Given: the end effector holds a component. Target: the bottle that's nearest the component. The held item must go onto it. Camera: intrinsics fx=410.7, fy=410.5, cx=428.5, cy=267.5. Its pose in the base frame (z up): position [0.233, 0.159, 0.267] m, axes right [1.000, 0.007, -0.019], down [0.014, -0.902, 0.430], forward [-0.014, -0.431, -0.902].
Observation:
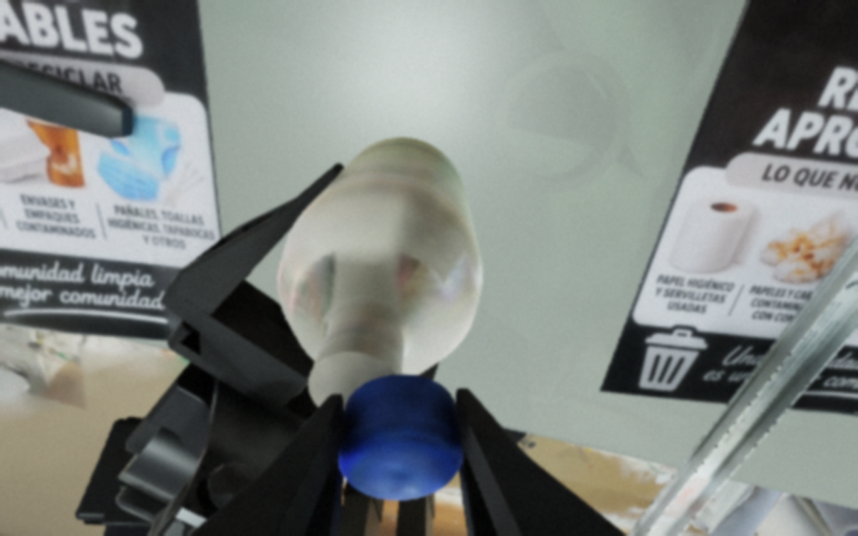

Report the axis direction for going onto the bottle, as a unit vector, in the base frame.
[0.00, 0.00, -1.00]

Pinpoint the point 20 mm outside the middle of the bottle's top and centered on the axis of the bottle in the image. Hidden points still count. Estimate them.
x=337, y=453

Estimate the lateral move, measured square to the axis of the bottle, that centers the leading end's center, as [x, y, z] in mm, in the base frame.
[-12.5, 3.3, 0.0]

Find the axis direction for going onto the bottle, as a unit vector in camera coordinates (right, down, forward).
[0.02, -0.43, 0.90]

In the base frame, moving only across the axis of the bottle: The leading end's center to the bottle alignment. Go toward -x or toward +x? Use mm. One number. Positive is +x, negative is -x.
-12.5

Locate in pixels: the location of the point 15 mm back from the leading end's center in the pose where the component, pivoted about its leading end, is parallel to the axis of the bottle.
x=395, y=464

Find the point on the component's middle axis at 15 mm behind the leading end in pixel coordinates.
x=401, y=468

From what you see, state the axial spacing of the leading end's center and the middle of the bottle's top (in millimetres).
4.8 mm

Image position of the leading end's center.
x=400, y=413

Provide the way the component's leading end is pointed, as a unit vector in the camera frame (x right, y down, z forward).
[-0.07, -0.53, 0.85]

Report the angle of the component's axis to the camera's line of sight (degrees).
51°

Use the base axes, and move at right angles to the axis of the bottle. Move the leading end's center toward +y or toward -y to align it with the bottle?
+y

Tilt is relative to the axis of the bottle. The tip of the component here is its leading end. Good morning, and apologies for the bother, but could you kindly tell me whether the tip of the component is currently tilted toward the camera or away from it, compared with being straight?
Toward

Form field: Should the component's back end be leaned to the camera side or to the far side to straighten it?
The back end should be leaned 5° to the camera side.

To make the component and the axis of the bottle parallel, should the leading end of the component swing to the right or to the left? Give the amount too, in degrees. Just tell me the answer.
Right, 6°

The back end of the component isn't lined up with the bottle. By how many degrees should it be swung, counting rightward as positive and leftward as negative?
-6°

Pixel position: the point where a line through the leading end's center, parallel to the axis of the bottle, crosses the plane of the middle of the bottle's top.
x=402, y=399
